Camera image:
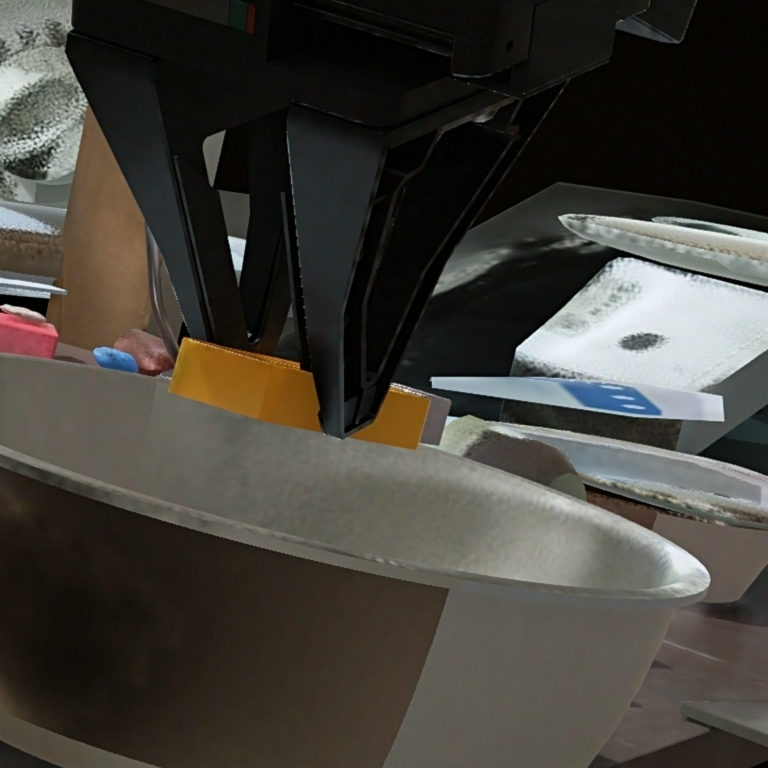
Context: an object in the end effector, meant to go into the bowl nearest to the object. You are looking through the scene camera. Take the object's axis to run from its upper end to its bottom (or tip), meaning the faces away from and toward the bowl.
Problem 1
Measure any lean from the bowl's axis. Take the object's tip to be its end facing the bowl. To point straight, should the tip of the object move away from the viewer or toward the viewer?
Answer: away

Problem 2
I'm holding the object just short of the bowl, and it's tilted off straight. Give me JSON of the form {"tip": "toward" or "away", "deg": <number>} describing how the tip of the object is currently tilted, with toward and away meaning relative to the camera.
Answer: {"tip": "toward", "deg": 5}

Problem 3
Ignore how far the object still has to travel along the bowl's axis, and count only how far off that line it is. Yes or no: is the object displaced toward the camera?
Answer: No

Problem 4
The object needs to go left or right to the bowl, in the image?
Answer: Left

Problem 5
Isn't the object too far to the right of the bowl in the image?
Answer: Yes

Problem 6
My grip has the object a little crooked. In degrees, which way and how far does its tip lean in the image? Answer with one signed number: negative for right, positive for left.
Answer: 2°

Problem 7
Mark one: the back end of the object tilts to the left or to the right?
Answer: right
